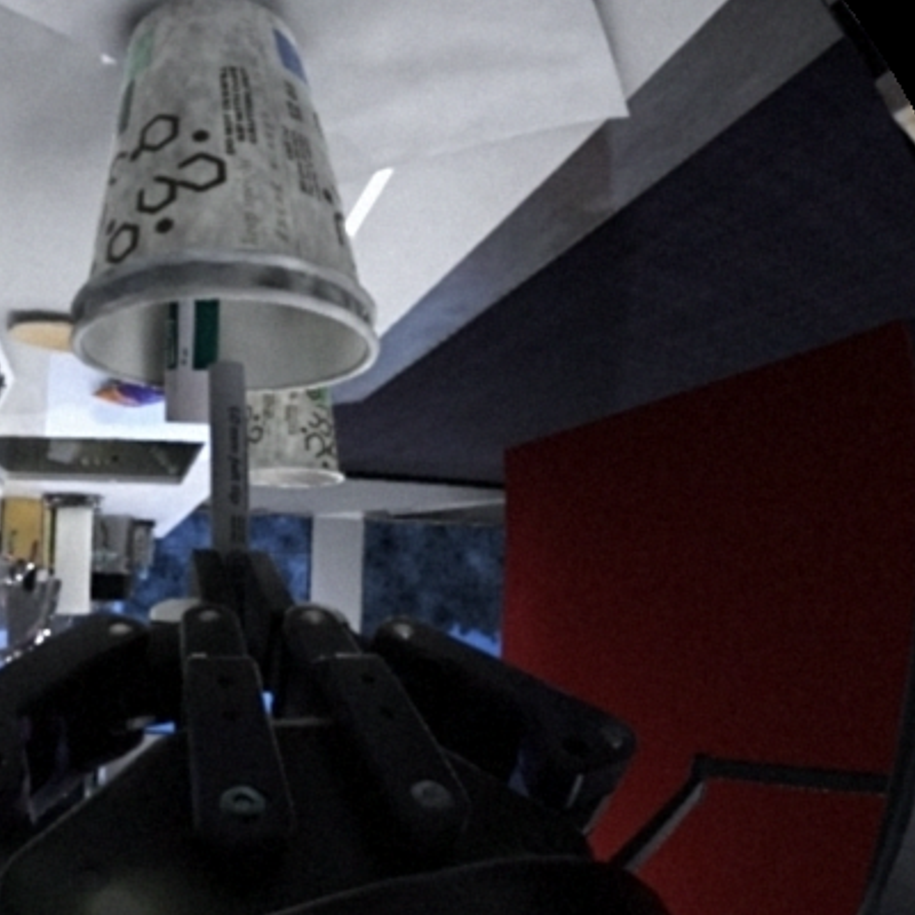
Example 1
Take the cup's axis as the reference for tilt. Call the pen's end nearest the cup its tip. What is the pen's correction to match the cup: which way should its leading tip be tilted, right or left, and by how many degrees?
Right, 2 degrees

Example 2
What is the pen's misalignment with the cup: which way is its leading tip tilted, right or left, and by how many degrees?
Left, 2 degrees

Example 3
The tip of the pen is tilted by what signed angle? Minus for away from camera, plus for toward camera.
-9°

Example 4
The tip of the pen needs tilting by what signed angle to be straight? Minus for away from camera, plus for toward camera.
+9°
